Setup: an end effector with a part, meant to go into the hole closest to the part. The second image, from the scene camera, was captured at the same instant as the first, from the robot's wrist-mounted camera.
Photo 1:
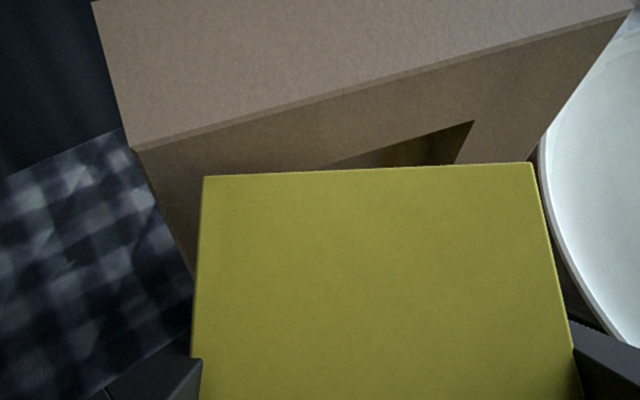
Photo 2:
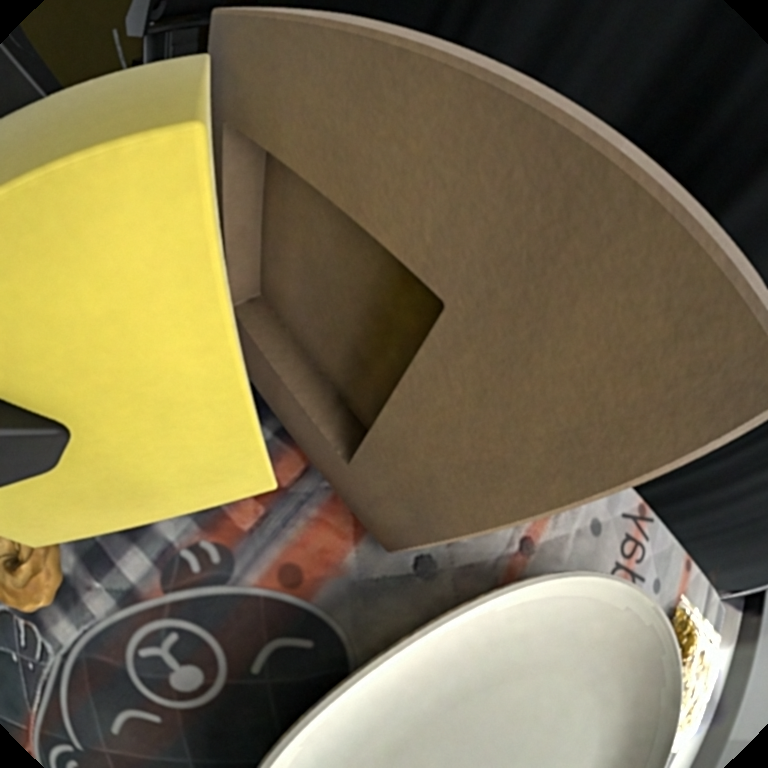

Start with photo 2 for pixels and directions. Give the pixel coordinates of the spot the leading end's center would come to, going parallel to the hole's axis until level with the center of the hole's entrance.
(283, 234)

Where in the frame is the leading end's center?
(223, 256)

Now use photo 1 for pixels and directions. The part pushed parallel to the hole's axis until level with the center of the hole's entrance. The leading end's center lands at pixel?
(341, 188)

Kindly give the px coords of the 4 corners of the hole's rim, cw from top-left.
(221, 196), (476, 118), (420, 231), (245, 291)

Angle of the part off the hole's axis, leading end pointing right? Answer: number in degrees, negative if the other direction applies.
19

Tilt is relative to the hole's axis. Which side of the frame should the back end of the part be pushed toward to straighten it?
Right

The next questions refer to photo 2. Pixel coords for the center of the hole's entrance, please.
(284, 308)

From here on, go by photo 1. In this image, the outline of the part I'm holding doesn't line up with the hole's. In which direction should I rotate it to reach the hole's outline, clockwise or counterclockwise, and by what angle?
Clockwise, 5°.

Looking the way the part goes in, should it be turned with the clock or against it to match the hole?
With it

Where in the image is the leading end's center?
(360, 229)

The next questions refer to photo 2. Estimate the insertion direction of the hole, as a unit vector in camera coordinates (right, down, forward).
[0.72, -0.48, 0.51]

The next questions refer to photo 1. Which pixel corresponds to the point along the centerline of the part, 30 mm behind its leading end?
(369, 367)

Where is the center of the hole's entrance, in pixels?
(343, 218)

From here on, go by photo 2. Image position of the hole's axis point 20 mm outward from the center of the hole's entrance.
(197, 352)

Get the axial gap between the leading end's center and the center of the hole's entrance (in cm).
1.14 cm

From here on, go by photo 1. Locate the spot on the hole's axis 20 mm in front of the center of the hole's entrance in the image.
(374, 286)

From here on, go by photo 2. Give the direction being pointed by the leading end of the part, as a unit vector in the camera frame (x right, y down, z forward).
[0.90, -0.24, 0.36]

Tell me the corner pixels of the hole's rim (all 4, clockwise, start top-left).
(223, 119), (446, 304), (348, 465), (231, 311)

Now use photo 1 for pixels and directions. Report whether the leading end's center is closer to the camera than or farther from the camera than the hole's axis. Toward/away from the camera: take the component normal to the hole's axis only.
closer

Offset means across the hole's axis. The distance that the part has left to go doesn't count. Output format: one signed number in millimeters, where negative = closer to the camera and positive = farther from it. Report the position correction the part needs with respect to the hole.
17.4

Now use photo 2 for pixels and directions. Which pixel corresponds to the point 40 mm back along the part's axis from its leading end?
(16, 321)

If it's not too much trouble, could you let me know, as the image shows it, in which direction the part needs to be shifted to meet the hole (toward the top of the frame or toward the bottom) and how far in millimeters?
Toward the bottom of the frame, 13.2 mm

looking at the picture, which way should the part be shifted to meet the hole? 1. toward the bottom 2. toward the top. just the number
1

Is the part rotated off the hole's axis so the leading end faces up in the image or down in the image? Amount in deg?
down, 12 degrees

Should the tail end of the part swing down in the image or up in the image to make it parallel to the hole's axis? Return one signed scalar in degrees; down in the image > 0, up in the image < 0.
12
